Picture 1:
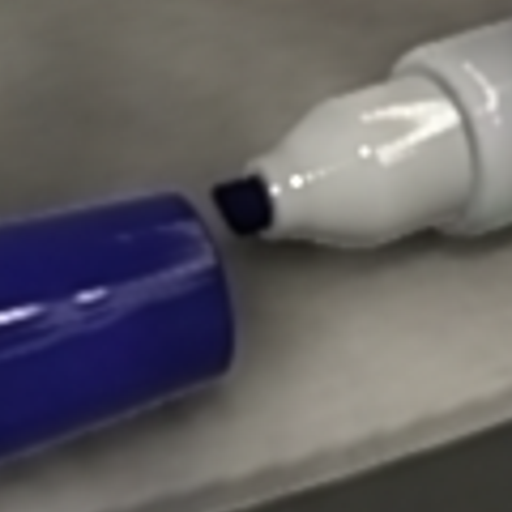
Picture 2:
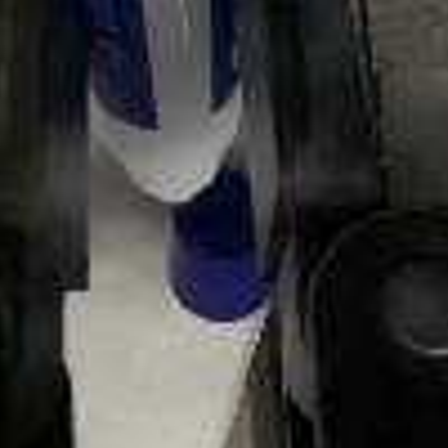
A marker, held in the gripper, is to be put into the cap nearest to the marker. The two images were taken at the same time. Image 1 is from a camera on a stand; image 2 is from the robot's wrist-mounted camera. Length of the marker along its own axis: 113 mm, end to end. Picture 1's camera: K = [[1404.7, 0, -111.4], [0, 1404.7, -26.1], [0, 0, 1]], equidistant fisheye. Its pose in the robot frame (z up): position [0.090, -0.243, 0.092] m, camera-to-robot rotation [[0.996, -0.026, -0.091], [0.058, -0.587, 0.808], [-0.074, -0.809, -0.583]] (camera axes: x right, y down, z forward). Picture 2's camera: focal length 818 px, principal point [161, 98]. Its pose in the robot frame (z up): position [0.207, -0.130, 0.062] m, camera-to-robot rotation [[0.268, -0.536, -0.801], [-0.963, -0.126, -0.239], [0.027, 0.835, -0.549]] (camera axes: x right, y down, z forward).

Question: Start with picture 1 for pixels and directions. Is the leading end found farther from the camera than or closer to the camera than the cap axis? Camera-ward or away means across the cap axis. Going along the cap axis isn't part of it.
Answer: farther
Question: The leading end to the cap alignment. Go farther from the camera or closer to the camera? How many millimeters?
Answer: closer, 4 mm
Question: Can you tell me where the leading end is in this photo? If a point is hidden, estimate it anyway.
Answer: [212, 210]
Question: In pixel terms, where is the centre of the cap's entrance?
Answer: [193, 284]
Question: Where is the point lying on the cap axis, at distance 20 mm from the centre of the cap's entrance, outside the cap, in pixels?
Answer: [411, 216]
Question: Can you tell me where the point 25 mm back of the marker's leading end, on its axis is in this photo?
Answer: [463, 130]
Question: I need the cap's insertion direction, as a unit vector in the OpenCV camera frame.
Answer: [-0.96, 0.21, -0.17]
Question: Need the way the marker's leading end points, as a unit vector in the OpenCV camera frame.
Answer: [-0.96, 0.22, -0.17]
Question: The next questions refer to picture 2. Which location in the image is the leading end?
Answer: [178, 202]
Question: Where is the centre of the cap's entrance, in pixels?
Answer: [223, 212]
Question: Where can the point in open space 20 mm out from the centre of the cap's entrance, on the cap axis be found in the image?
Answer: [225, 145]
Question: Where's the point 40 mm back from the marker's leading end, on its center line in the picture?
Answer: [163, 34]
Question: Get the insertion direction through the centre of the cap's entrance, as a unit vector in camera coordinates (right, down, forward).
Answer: [0.05, 0.55, 0.83]
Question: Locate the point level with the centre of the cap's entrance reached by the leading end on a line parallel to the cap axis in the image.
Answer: [179, 216]
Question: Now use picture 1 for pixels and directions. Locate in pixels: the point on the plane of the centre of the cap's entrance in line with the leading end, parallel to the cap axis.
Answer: [160, 225]
